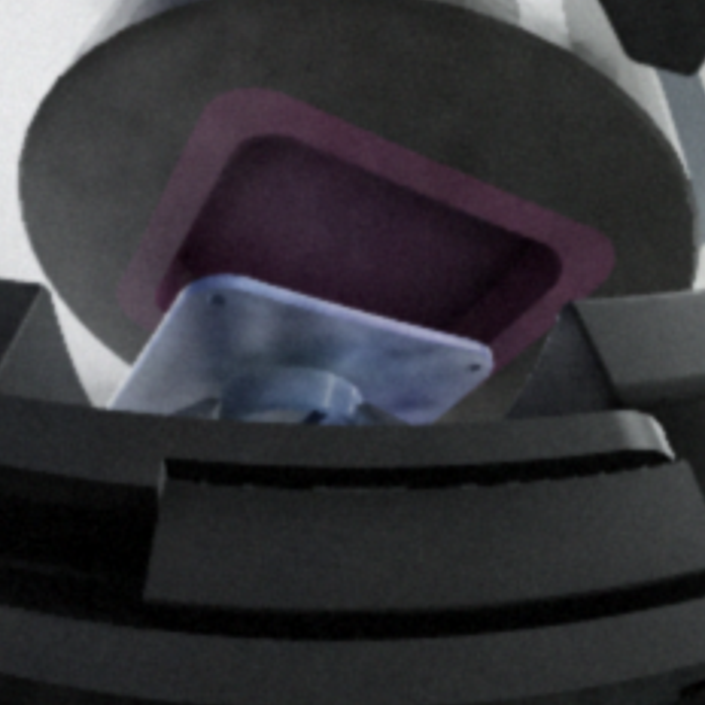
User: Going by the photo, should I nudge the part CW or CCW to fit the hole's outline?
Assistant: Nudge it 2° CCW.

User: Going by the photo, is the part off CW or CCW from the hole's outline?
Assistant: It's off 2° CW.

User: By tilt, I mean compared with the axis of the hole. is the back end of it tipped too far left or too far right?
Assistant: right

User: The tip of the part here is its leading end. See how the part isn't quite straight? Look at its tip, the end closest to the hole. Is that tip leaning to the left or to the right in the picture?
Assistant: Left

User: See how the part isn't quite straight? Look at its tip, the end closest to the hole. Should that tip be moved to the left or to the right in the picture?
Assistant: Right

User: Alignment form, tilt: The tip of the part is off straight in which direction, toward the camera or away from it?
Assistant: The tip is off straight by 2° away from the camera.

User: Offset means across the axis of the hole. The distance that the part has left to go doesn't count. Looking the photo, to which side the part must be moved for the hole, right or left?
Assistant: Right

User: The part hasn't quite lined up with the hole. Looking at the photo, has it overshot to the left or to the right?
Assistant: It has overshot to the left.

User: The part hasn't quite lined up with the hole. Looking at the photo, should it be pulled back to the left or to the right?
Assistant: It should be pulled back to the right.

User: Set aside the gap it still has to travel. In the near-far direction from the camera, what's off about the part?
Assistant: It's too far from the camera.

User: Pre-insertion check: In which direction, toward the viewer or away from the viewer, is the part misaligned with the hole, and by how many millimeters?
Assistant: Away from the viewer, 19.7 mm

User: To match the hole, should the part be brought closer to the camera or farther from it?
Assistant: Closer
